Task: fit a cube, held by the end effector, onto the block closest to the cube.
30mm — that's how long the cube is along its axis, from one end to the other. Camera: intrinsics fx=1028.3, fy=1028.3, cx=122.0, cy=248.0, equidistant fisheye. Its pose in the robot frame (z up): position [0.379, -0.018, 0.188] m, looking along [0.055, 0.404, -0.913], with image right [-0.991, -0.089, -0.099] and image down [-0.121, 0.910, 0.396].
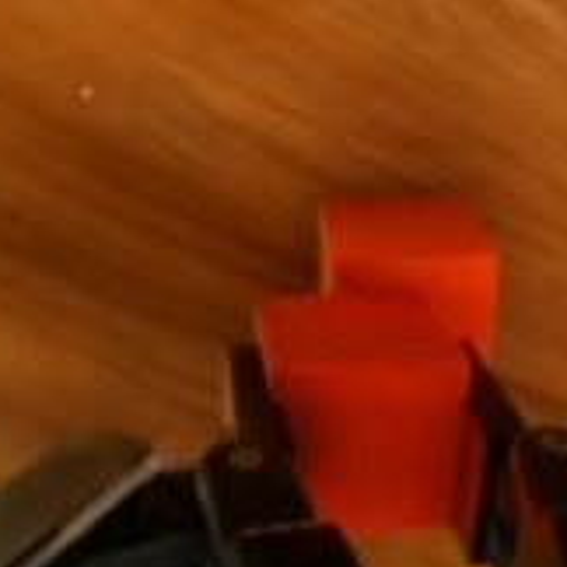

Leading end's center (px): [340, 369]
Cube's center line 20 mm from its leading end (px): [359, 422]
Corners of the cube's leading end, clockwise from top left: [254, 296], [425, 287], [417, 437], [257, 447]
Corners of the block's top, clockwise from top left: [333, 259], [500, 253], [486, 403], [331, 410]
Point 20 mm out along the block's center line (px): [433, 394]
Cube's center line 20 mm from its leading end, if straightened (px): [350, 433]
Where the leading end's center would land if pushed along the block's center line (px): [338, 361]
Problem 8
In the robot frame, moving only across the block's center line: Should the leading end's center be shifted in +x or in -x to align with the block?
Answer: -x
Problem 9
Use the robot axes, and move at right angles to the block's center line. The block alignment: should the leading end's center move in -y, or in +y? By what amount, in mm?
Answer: 6.9 mm -y
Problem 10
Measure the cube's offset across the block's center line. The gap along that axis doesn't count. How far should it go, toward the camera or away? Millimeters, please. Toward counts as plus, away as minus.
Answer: +1.3 mm
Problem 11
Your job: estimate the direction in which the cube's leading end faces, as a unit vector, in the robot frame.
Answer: [0.05, 0.10, -0.99]
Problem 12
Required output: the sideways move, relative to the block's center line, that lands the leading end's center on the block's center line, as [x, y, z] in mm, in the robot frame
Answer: [-12.4, -6.9, 0.0]
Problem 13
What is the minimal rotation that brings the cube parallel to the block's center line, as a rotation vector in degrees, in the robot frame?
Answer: [-6, 3, 0]
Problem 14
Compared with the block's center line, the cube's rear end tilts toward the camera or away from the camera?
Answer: Toward
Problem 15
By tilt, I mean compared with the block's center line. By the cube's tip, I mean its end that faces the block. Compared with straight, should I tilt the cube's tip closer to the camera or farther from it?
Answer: Closer to the camera.
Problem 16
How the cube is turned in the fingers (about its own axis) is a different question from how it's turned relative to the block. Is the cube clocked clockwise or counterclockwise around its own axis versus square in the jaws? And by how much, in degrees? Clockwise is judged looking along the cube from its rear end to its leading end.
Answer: 1.6 degrees counterclockwise
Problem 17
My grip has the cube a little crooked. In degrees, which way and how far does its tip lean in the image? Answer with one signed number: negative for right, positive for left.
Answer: 4.8°
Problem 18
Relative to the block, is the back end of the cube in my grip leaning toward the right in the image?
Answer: Yes
